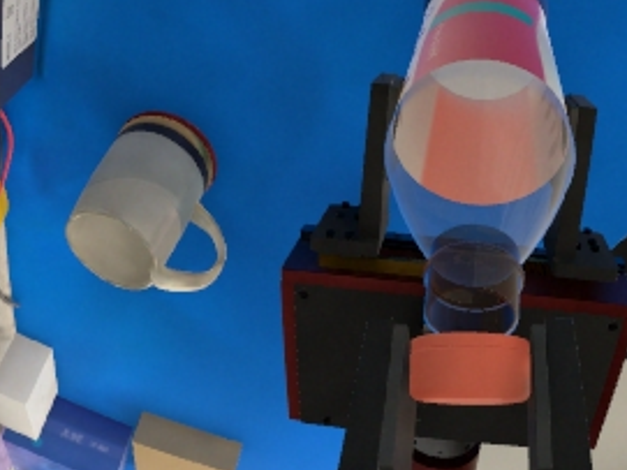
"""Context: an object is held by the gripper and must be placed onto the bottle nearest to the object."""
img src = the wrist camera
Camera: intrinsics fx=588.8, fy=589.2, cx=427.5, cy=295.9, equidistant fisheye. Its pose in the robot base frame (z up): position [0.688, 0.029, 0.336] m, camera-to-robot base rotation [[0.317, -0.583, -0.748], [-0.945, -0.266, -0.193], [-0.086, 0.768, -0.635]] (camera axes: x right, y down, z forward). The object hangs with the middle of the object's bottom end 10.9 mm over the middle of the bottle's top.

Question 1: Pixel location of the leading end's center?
(470, 341)

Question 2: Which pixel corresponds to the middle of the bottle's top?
(471, 317)

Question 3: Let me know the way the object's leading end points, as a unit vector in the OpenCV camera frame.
[0.03, -0.97, 0.24]

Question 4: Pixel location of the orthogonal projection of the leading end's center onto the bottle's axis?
(469, 351)

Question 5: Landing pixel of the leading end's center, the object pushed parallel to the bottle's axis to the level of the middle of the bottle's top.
(472, 307)

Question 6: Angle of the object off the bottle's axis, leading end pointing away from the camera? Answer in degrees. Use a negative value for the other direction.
-26

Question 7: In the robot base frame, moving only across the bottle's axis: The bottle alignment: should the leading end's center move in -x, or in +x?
-x

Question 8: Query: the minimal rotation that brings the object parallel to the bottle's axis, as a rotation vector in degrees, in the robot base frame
[-11, 24, 0]

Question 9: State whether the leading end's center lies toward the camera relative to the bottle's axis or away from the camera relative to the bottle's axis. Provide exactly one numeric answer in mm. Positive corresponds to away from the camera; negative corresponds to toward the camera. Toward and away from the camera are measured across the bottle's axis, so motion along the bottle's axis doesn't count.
-4.3

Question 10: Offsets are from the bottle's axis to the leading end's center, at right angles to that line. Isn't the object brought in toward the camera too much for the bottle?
Yes

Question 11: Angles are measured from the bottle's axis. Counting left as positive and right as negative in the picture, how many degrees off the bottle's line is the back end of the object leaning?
-2°

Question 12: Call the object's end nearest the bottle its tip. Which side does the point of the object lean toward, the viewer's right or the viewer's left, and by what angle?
The viewer's left, 2°

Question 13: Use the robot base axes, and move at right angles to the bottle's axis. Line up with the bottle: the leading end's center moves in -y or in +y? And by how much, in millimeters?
-y, 1.4 mm

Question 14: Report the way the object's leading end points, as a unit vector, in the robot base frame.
[0.40, 0.19, -0.90]
